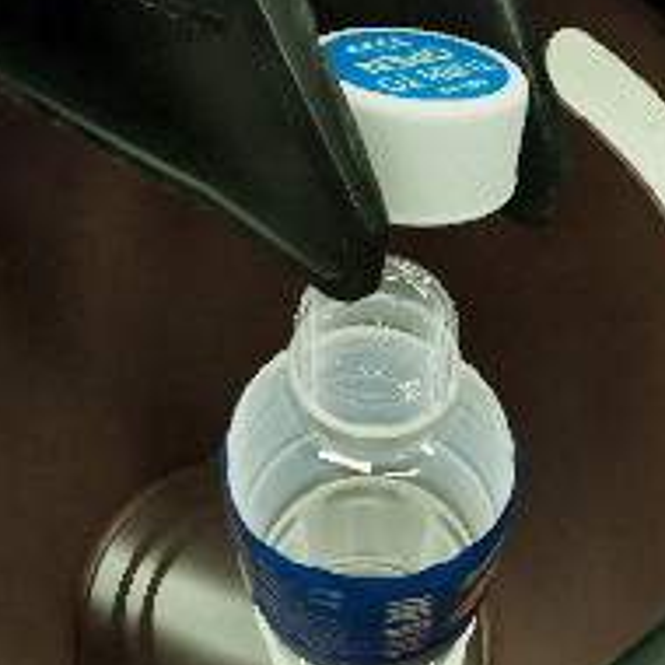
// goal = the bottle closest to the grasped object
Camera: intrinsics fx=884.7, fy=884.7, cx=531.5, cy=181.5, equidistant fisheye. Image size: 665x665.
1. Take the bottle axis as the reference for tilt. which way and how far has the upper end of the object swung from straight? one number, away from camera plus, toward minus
+17°
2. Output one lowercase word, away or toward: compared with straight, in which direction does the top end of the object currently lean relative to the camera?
away
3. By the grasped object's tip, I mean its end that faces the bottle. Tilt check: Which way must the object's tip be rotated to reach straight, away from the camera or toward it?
The tip must be rotated 17° away from the camera.
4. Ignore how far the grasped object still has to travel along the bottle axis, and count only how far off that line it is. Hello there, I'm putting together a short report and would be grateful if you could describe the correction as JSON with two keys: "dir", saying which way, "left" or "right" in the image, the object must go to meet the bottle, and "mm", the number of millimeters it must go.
{"dir": "left", "mm": 1.5}
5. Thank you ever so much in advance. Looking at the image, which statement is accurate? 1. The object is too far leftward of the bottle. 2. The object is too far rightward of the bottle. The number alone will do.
2
